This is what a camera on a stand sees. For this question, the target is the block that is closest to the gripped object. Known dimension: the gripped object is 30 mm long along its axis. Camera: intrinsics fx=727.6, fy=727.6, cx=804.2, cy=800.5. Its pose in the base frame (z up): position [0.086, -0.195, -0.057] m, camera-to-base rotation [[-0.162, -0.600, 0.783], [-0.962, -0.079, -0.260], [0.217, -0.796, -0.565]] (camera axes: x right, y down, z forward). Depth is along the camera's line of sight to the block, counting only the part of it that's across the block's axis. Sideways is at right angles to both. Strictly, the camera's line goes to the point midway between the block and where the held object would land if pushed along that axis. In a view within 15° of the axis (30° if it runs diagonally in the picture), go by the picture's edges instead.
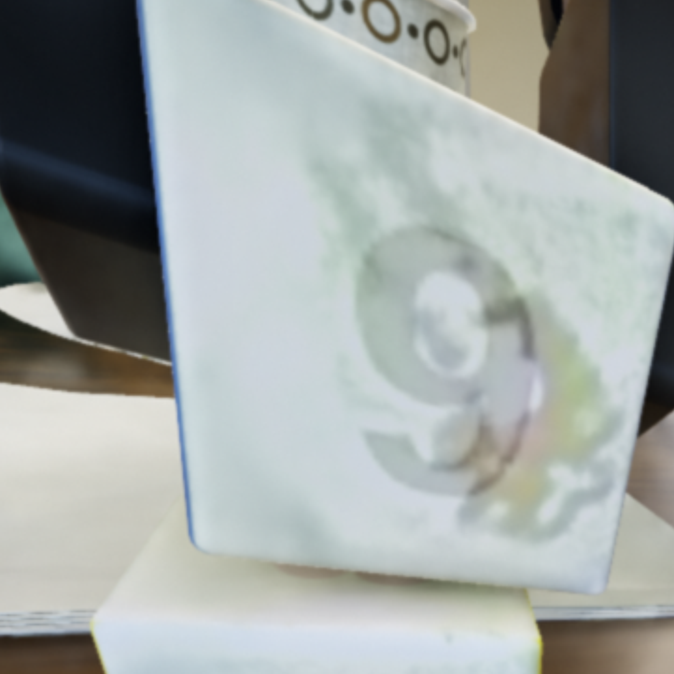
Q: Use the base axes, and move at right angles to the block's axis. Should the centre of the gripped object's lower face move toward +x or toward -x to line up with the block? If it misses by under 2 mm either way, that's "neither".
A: -x

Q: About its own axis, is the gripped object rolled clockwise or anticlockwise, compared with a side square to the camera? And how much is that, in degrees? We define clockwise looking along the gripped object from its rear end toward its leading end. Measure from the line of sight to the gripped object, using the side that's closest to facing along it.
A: 11° anticlockwise

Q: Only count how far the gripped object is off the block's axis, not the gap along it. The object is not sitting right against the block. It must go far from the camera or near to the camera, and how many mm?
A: Near to the camera, by 3.6 mm.

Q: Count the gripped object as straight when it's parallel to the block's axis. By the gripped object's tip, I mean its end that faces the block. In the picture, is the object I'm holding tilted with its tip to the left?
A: Yes

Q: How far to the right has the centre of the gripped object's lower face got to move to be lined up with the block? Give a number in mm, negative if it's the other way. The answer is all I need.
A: -4.2

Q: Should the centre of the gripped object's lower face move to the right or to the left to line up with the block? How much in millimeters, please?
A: 4.2 mm left

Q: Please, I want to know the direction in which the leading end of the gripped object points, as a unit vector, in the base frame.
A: [-0.05, 0.12, -0.99]

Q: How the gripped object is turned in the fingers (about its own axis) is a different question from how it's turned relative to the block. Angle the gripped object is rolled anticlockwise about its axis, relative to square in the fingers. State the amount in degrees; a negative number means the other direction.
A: 4

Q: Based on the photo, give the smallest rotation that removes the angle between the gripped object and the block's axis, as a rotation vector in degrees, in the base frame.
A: [-7, -3, 0]

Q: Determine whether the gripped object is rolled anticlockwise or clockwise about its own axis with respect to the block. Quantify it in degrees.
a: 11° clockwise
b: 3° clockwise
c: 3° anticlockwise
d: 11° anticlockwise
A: d

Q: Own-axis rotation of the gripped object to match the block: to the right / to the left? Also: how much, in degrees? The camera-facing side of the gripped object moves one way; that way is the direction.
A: 11° left
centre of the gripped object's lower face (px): [395, 518]
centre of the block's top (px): [347, 558]
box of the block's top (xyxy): [74, 488, 543, 637]
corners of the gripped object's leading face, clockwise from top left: [178, 433], [511, 494], [609, 602], [190, 558]
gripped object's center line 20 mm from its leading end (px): [406, 265]
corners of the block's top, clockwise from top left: [173, 488], [508, 520], [543, 637], [74, 622]
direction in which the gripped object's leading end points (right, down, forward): [-0.32, 0.81, 0.49]
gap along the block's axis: 2.6 mm
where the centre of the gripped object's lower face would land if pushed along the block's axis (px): [398, 546]
